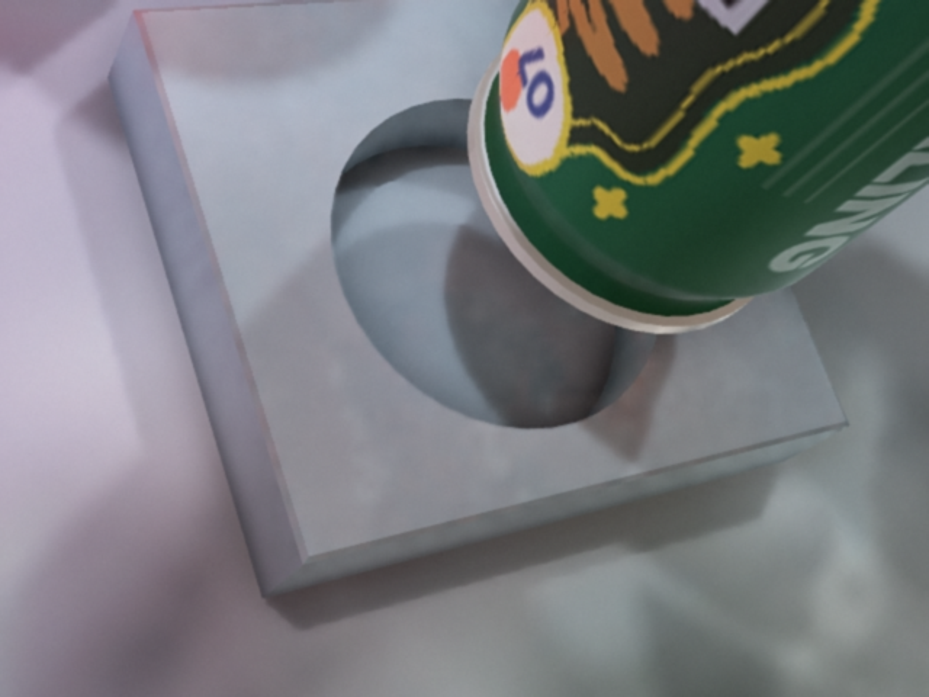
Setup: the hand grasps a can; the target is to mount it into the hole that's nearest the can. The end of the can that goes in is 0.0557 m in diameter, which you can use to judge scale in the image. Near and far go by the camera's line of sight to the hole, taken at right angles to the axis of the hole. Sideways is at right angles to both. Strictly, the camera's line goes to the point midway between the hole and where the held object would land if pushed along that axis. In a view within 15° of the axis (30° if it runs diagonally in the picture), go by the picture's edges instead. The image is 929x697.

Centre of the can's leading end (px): (627, 174)
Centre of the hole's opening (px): (503, 257)
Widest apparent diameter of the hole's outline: 363 px
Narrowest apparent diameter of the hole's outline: 290 px
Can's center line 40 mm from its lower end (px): (775, 22)
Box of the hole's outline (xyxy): [332, 99, 660, 428]
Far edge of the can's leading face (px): (713, 88)
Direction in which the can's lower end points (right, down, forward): [-0.39, 0.39, 0.83]
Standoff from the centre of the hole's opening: 19 mm
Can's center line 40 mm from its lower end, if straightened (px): (779, 27)
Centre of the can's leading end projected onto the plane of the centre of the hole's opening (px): (569, 230)
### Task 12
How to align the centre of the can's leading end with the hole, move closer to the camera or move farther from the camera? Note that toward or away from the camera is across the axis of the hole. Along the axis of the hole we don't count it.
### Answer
Closer
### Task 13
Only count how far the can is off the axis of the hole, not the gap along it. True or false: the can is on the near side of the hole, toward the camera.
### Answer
False
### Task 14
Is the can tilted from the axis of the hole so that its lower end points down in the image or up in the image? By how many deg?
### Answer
Down, 1 deg
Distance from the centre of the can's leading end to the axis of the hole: 14 mm
